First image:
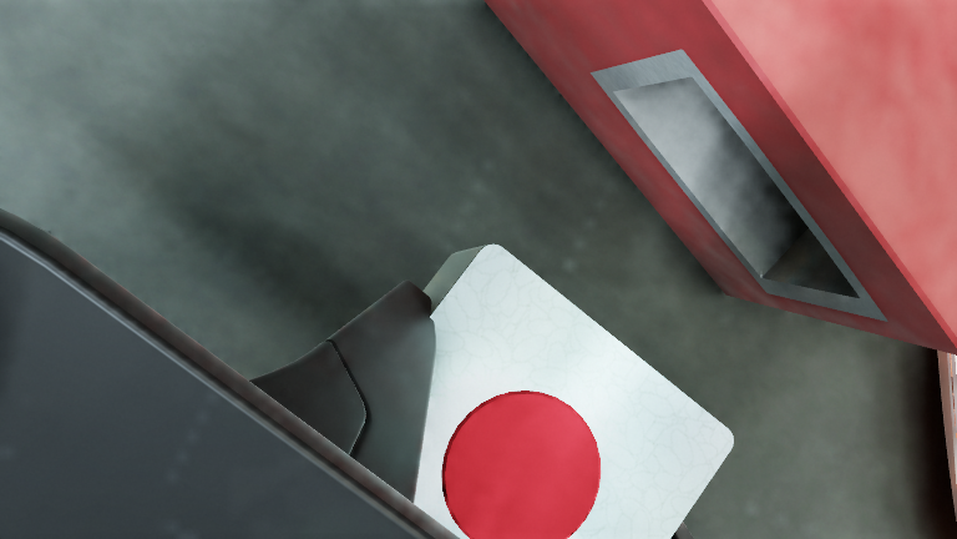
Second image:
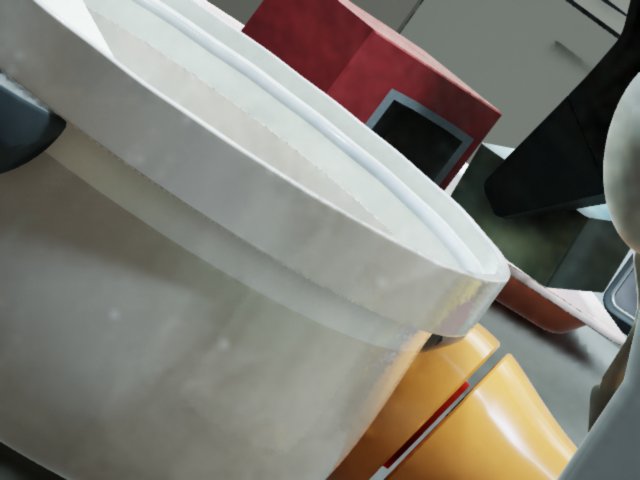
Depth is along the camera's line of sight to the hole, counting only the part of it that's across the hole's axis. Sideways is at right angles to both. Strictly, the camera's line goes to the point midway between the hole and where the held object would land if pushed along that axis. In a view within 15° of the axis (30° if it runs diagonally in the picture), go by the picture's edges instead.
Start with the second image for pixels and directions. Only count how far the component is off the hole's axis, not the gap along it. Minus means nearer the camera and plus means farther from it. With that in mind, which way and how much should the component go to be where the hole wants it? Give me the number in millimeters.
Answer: +5.7 mm
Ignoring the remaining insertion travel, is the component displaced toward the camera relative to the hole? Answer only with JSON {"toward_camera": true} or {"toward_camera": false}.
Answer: {"toward_camera": true}
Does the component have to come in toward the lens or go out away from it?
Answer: out
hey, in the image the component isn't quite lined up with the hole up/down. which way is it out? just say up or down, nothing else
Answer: up
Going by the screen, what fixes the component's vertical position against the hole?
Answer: Bring it lower
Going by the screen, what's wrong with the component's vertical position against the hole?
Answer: It's high
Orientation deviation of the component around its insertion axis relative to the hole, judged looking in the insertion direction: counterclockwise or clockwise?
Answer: counterclockwise
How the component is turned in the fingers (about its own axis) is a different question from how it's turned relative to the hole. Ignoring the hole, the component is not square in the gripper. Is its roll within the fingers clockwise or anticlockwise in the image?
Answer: Anticlockwise
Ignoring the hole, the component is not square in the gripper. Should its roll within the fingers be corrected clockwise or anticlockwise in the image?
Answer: Clockwise
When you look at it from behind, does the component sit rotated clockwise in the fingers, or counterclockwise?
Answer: counterclockwise
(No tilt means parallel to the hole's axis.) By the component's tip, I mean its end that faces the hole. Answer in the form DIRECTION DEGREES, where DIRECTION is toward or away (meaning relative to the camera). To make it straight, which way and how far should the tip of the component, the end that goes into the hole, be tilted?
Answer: away 7
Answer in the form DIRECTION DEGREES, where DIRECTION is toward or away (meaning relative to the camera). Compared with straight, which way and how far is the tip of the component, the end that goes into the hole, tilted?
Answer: toward 7
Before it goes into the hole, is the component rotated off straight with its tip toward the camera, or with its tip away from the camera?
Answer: It's rotated with its tip toward the camera.
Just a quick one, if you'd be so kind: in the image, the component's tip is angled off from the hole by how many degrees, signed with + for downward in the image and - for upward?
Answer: +4°
